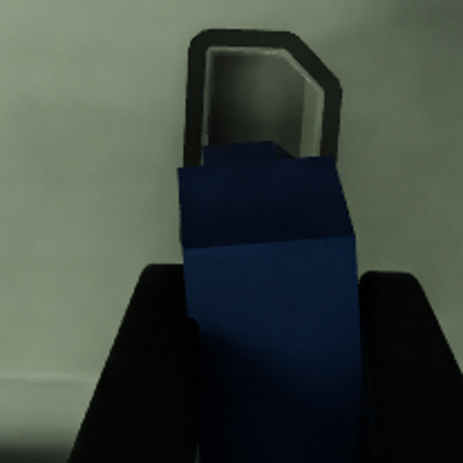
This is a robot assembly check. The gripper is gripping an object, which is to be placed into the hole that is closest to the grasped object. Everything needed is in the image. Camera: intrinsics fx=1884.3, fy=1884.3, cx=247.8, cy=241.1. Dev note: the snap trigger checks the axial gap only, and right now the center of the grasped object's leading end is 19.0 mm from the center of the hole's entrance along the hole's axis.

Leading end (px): [255, 234]
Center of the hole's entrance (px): [261, 148]
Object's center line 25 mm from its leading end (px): [276, 369]
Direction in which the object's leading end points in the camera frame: [-0.06, -0.40, 0.92]
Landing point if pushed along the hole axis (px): [242, 153]

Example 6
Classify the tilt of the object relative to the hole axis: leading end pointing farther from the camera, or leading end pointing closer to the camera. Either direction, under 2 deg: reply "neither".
neither

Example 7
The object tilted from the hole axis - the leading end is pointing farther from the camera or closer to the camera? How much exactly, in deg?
Farther, 1 deg

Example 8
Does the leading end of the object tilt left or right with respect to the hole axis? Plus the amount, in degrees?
0 deg

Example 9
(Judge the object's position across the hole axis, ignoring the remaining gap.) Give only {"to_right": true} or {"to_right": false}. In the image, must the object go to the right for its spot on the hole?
{"to_right": true}
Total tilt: 1 deg
